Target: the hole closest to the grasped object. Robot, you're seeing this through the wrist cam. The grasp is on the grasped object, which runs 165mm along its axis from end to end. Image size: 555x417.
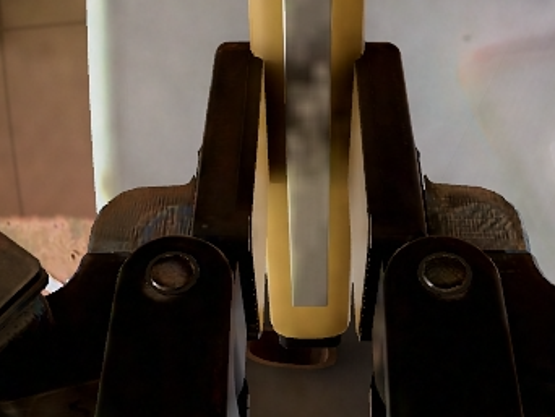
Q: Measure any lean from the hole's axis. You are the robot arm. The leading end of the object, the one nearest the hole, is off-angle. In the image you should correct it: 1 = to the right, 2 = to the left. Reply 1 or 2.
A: 2

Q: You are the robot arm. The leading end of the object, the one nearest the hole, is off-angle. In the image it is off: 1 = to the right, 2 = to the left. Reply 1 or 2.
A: 1

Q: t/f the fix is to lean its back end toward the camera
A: false

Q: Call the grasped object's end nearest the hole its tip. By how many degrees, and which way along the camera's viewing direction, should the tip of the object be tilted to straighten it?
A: 14° toward the camera

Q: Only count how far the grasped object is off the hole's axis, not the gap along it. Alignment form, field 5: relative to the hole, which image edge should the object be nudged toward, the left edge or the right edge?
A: Left edge
